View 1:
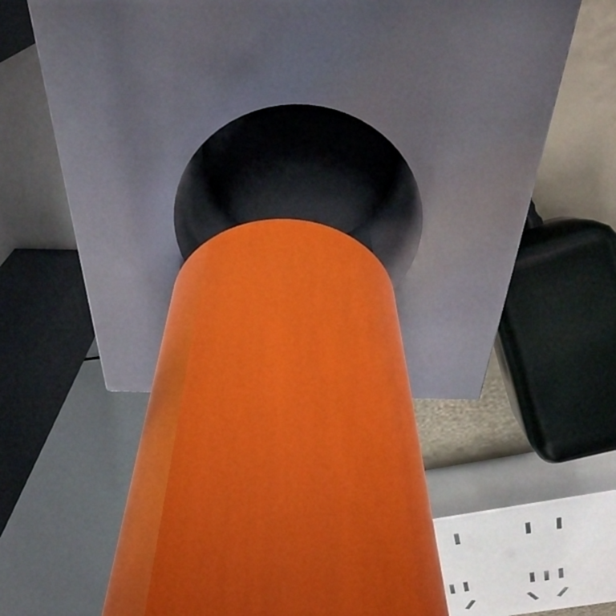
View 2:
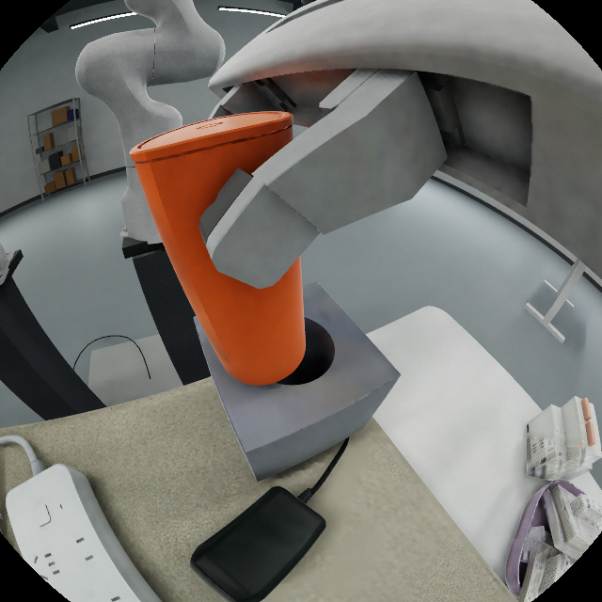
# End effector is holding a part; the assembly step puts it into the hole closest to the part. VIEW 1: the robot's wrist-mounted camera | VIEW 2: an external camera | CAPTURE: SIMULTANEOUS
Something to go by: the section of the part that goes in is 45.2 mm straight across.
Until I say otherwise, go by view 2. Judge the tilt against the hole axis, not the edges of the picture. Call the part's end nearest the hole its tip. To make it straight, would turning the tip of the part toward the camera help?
Yes
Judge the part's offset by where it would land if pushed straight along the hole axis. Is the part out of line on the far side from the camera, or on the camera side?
On the camera side, 4.8 mm.
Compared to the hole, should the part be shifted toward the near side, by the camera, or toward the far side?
Toward the far side, 4.8 mm.
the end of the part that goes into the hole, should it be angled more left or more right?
left
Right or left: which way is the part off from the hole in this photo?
It's off to the left.
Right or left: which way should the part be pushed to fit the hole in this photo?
It should be pushed to the right.
